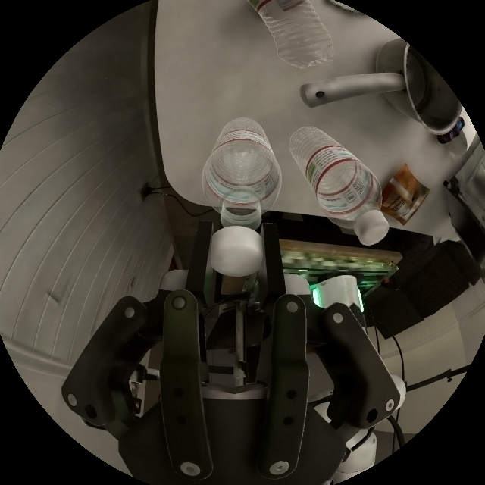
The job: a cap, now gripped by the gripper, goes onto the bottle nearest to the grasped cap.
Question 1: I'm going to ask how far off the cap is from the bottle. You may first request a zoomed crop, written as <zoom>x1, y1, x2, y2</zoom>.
<zoom>150, 160, 290, 300</zoom>
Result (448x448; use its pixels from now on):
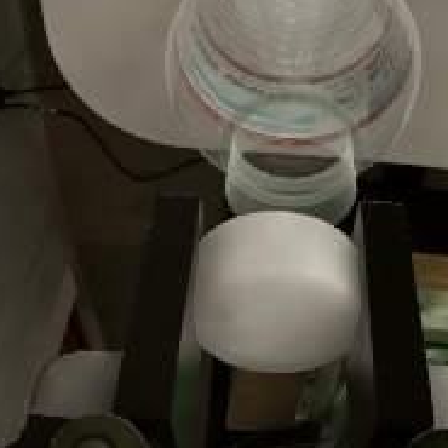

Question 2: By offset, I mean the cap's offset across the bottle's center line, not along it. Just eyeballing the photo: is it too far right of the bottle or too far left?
It's too far left.

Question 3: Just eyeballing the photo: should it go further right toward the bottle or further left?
It should go further right.

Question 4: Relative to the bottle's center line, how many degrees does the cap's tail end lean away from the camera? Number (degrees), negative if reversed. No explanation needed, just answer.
0

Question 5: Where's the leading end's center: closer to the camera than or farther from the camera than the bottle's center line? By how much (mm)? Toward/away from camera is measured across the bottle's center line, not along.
1.9 mm farther

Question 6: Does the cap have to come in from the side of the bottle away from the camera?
Yes
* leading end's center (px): (276, 273)
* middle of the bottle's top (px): (291, 155)
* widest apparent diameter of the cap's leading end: 170 px
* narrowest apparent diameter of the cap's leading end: 111 px
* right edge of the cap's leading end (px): (361, 275)
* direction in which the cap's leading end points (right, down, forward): [0.00, -0.75, 0.67]

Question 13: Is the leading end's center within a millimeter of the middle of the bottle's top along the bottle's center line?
no
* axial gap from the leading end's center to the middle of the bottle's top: 29.0 mm
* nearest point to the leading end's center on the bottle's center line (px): (288, 266)
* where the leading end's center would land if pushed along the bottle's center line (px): (282, 162)
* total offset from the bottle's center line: 2.6 mm
